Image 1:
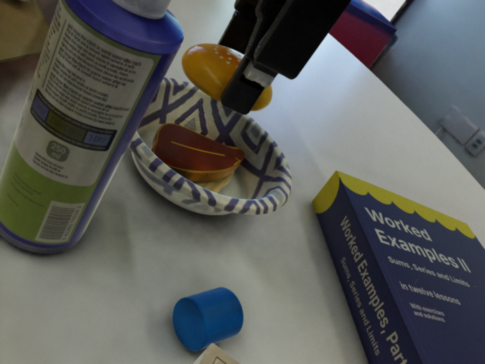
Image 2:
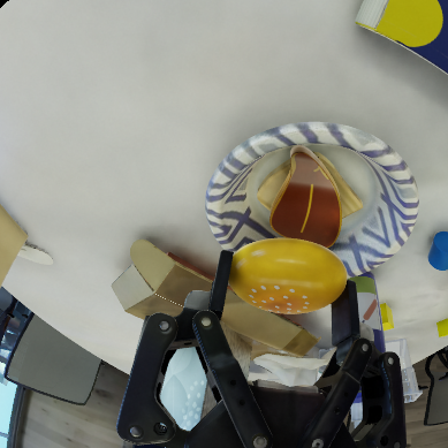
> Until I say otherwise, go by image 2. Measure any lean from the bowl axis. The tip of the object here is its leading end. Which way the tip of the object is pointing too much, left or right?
It points too much to the right.
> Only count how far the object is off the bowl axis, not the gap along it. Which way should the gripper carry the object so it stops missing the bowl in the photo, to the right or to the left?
It should carry it to the right.
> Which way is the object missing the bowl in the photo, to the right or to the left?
It's missing it to the left.
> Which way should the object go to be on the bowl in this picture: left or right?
right
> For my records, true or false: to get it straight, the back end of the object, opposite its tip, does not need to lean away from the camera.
True
